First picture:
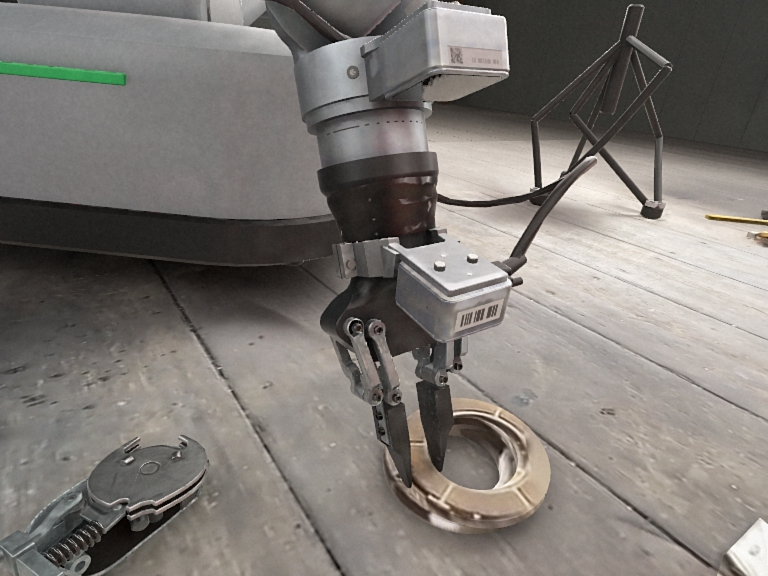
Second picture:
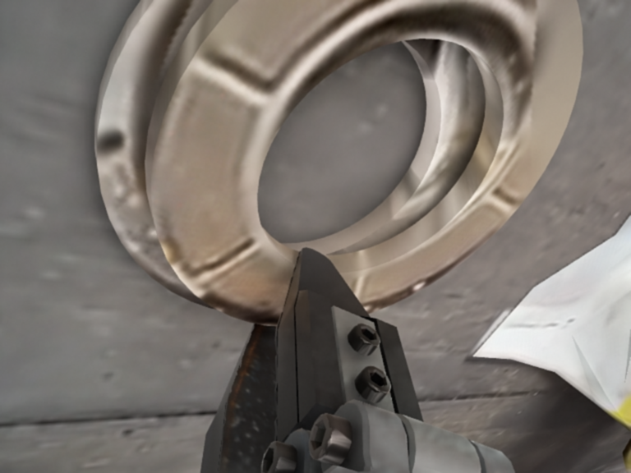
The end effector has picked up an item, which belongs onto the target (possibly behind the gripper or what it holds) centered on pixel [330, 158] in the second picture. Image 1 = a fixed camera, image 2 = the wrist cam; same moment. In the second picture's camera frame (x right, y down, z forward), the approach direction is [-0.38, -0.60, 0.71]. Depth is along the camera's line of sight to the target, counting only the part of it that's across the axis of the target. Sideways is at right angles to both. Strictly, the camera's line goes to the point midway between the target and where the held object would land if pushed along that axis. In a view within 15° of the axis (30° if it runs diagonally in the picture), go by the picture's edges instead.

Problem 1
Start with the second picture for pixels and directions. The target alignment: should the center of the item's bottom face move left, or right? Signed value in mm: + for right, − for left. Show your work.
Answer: Leading end at (373, 158), target at (330, 158)
Gap along the axis ≈ 5.5 mm
Pushed straight on, it lands at (362, 147)
Its miss has a component of 31.8 px right
Scale that way ≈ 4.19 px/mm
Offset = 31.8 / 4.19 = 7.6 mm
So: -7.6

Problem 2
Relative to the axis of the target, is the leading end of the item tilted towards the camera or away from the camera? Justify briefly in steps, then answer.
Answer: Leading end at (373, 158)
10 mm back along its center line: (393, 182)
If it were straight, that would be at (394, 180)
The difference has a component of 1.7 px away from the camera
At about 3.15 px/mm, that's 1.7 / 3.15 = 0.5 mm
Its tail end leans asin(0.5 / 10) = 3° that way, so its leading end points towards the camera
So: towards
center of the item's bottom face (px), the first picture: (470, 457)
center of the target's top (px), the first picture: (456, 459)
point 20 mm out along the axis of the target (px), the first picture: (461, 438)
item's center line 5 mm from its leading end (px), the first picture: (471, 452)
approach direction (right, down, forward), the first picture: [-0.08, 0.90, 0.43]
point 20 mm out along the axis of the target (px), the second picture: (368, 204)
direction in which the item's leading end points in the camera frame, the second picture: [-0.38, -0.64, 0.66]
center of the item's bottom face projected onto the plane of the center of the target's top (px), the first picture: (469, 463)

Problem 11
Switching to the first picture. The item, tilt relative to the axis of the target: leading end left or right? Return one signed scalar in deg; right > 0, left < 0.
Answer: 0
